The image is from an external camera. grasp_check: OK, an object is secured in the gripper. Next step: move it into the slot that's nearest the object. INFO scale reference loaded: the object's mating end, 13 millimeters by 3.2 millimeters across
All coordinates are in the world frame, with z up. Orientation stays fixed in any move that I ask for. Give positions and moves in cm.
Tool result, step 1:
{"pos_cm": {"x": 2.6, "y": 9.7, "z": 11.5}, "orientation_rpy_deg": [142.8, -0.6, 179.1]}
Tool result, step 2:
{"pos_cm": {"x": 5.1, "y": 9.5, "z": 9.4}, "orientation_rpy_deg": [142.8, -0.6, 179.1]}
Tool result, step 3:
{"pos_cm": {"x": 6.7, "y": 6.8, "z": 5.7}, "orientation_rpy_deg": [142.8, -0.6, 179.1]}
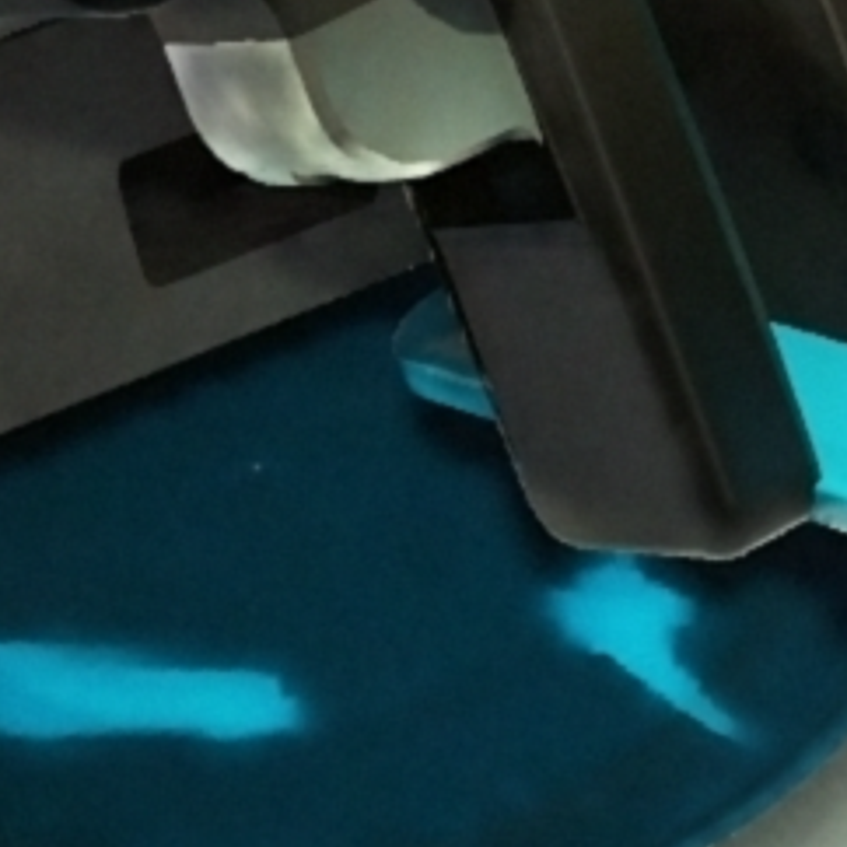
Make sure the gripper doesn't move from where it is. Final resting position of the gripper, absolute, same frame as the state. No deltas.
{"x": 6.7, "y": 6.8, "z": 5.7}

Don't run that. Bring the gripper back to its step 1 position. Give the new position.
{"x": 2.6, "y": 9.7, "z": 11.5}
